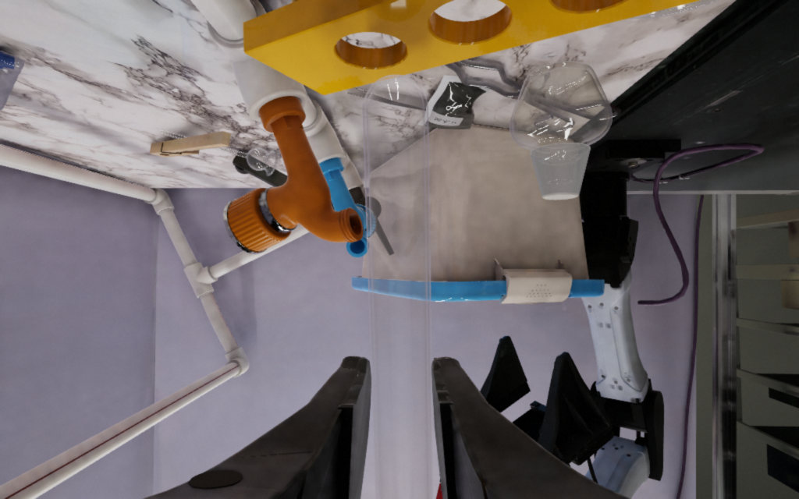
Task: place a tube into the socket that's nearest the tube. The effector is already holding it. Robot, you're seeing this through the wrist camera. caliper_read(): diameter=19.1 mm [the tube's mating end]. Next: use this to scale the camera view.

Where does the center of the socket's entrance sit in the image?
(371, 52)

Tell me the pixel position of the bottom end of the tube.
(394, 75)

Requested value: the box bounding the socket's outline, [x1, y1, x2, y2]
[335, 32, 406, 68]

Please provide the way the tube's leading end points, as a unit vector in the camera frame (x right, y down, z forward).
[-0.02, -0.99, -0.14]

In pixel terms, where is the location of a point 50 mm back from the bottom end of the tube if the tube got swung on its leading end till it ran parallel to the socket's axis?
(394, 244)

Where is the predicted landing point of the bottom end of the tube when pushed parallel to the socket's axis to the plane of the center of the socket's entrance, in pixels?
(394, 43)

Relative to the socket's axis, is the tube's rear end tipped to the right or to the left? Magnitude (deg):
Right, 2°

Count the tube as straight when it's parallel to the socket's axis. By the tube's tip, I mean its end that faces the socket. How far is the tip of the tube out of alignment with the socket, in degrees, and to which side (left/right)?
2 degrees, left

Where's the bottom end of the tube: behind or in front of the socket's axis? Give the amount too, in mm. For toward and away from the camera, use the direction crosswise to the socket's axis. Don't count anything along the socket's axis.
In front, 5.3 mm

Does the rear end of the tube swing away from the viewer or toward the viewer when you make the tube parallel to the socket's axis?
Toward

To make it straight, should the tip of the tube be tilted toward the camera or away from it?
The tip should be tilted 11° away from the camera.

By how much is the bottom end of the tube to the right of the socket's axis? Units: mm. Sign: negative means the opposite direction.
7.1

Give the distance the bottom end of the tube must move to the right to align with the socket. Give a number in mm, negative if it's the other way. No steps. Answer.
-7.1
